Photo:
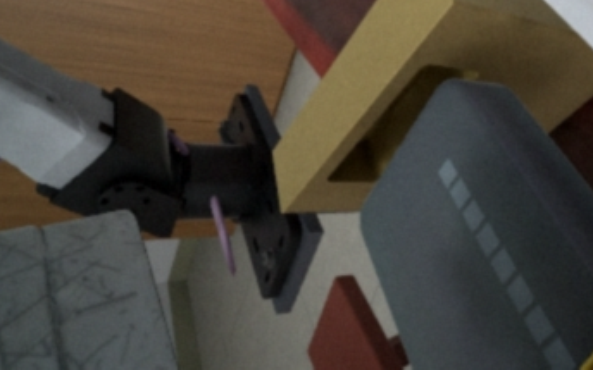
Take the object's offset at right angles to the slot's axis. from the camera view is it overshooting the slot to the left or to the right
to the right
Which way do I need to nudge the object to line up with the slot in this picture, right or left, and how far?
Left, 6.2 mm
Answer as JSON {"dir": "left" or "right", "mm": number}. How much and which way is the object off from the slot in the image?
{"dir": "right", "mm": 6.2}
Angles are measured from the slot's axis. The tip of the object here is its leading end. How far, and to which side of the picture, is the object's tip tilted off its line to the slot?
7.5° to the left
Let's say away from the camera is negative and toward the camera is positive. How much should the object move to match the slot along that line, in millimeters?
-3.1 mm
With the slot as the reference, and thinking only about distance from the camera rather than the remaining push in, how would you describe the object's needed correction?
Further from the camera
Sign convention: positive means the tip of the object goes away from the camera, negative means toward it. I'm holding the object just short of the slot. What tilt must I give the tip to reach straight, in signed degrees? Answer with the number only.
-7.0
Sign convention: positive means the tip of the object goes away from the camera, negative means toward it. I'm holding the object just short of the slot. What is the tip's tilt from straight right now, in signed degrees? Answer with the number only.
7.0
